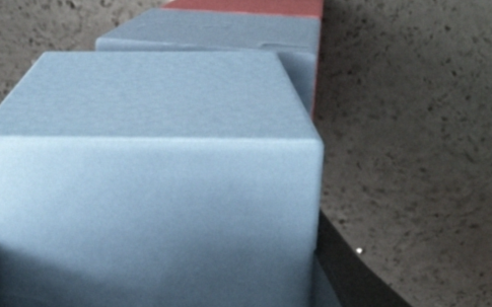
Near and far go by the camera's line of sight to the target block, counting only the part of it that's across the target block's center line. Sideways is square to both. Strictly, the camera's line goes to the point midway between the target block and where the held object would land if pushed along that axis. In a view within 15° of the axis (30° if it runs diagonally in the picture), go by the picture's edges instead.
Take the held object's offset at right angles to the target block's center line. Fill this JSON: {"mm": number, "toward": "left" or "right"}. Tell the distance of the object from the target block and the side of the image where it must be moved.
{"mm": 6.5, "toward": "right"}

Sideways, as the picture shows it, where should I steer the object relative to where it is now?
Further right

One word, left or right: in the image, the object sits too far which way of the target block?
left

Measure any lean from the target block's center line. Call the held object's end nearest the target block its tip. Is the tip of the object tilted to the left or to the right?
The tip is tilted to the left.

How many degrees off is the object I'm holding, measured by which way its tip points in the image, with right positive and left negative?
-12°

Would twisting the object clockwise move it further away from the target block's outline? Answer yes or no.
No

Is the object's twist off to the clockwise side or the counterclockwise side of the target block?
counterclockwise
